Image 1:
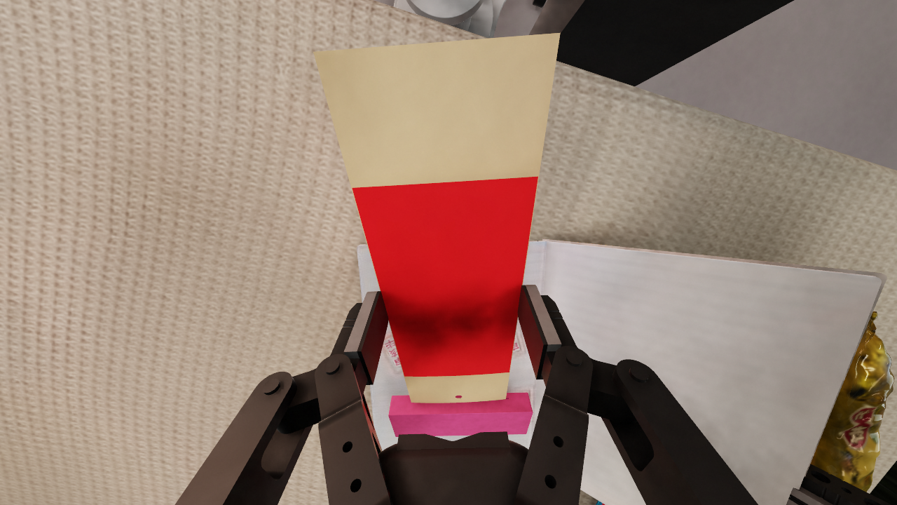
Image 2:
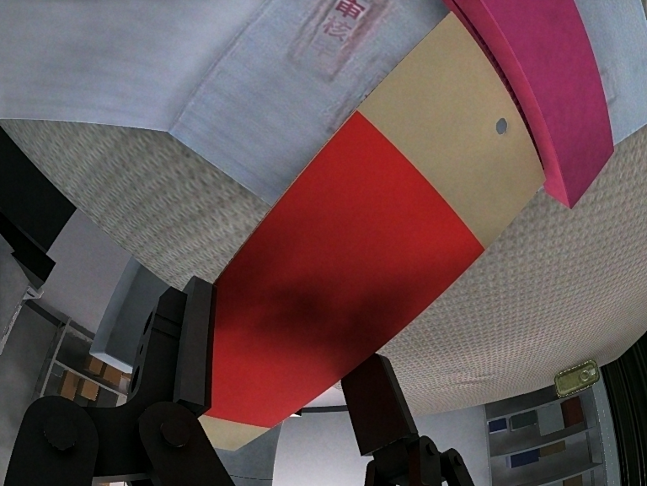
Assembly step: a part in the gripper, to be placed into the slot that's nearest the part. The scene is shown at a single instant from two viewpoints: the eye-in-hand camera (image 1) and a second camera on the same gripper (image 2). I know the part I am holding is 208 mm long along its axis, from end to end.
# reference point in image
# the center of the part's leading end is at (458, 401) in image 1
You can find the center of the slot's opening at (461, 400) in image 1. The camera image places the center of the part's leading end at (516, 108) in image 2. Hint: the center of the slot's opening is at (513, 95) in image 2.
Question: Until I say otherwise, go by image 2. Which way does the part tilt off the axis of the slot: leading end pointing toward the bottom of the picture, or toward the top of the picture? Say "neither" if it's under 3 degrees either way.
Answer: neither

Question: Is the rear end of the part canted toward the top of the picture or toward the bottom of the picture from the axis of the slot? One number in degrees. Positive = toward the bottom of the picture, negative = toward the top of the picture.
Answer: +1
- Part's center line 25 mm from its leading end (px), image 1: (457, 383)
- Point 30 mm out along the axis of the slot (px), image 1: (461, 378)
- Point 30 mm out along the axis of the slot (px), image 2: (451, 162)
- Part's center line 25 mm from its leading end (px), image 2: (466, 166)
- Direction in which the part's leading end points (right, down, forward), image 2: [0.65, -0.71, -0.28]
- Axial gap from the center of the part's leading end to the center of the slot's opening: 2.7 mm
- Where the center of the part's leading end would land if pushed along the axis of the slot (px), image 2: (521, 103)
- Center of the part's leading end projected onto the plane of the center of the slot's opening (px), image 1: (458, 403)

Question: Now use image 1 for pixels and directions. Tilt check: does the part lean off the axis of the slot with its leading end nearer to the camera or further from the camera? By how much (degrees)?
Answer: 1 degree further

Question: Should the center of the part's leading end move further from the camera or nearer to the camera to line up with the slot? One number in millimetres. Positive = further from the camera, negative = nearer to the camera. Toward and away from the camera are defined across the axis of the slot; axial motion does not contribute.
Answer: +2.0

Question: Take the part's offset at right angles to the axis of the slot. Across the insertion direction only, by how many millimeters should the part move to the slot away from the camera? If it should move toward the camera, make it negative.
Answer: +2.0 mm
